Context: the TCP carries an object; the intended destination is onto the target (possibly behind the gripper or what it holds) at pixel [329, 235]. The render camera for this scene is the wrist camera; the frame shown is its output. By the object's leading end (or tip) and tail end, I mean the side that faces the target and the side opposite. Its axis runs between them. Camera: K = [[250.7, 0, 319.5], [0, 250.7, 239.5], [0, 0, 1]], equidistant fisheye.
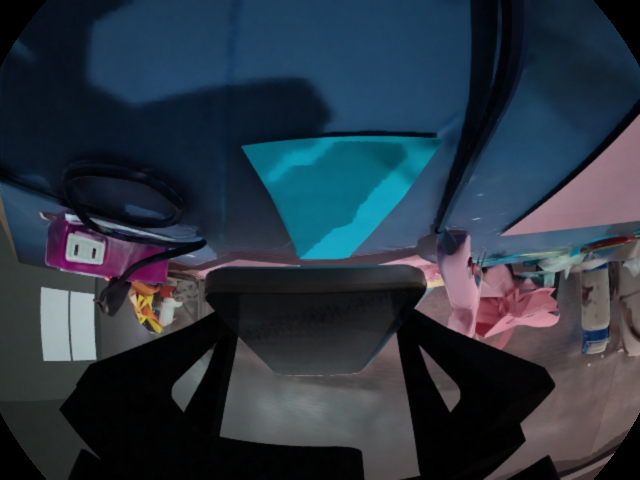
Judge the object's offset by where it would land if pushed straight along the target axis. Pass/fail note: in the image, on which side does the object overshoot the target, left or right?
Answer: Left
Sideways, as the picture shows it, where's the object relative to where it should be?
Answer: Too far left
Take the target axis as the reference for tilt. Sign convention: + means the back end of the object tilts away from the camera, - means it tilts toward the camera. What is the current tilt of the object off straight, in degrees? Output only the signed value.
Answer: -27
